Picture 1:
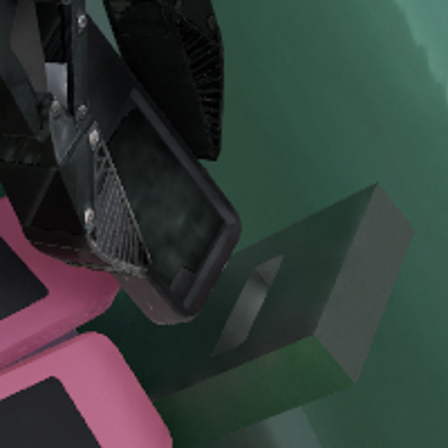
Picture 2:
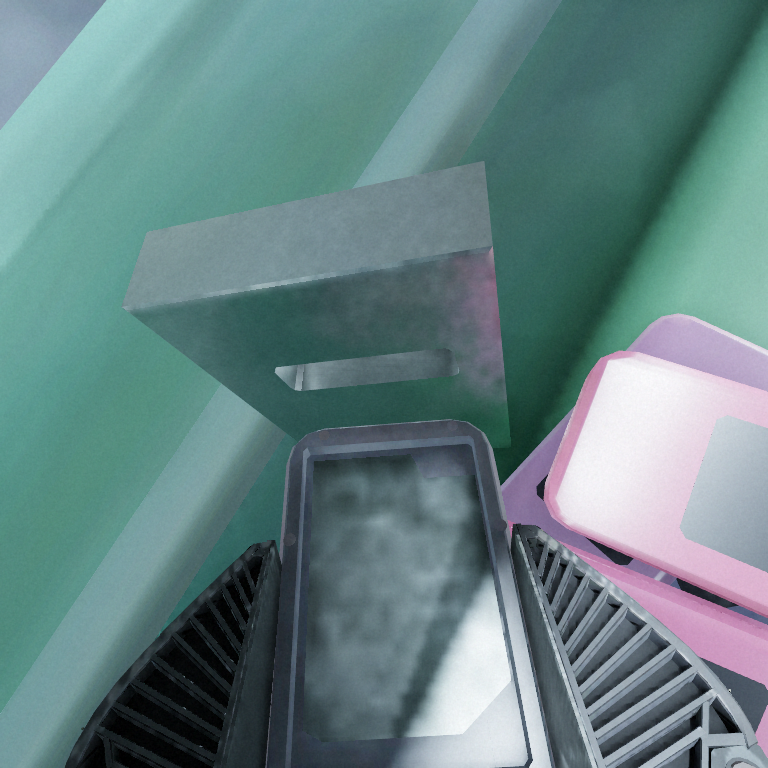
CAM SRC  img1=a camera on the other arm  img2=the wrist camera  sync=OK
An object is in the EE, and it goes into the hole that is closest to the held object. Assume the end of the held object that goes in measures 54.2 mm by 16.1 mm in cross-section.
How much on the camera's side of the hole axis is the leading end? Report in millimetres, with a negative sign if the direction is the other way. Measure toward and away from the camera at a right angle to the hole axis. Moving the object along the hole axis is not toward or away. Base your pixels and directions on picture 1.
4

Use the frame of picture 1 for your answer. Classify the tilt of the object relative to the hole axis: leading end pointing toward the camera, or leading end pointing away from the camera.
Away

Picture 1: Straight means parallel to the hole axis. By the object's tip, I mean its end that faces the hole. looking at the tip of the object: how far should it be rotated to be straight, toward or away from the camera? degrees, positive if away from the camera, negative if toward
-10.3°

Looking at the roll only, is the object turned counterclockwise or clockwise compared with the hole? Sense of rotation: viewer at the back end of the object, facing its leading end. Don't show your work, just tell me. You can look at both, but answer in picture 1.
Clockwise

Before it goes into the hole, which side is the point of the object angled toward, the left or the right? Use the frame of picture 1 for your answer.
It's angled toward the left.

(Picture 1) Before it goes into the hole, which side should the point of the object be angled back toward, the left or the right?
It should be angled back toward the right.
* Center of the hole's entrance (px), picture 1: (248, 304)
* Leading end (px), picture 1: (206, 280)
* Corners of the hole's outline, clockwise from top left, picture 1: (252, 268), (286, 251), (243, 343), (209, 358)
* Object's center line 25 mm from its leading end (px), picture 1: (169, 233)
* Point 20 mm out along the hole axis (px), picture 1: (215, 266)
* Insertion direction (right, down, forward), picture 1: [0.66, 0.67, 0.34]
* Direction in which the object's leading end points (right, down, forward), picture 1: [0.60, 0.61, 0.51]
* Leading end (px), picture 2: (388, 433)
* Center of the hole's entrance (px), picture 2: (365, 371)
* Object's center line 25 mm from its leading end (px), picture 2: (393, 519)
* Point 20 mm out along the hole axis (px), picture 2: (362, 434)
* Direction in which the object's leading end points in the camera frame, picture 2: [-0.05, -0.81, 0.58]
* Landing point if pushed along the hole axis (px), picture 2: (389, 372)
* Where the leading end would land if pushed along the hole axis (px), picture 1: (238, 317)

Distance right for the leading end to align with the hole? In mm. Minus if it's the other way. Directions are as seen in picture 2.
-7

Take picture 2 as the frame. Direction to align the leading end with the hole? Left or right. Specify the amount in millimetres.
Left, 7 mm
